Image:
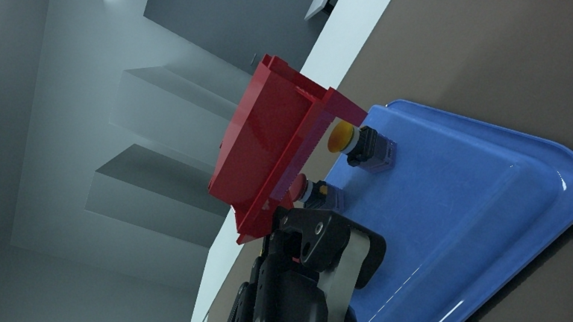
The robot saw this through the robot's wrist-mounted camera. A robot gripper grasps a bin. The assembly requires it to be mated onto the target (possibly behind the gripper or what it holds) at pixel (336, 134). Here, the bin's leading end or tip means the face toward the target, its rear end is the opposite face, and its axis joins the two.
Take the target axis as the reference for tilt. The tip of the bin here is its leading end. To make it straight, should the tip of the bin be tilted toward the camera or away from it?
The tip should be tilted 3.0° toward the camera.
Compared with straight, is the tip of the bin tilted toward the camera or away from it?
The tip is tilted 3.0° away from the camera.
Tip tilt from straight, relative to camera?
3.0° away from the camera.
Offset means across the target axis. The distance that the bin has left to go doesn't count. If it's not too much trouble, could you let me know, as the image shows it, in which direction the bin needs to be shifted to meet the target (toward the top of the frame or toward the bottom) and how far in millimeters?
Toward the top of the frame, 23.4 mm
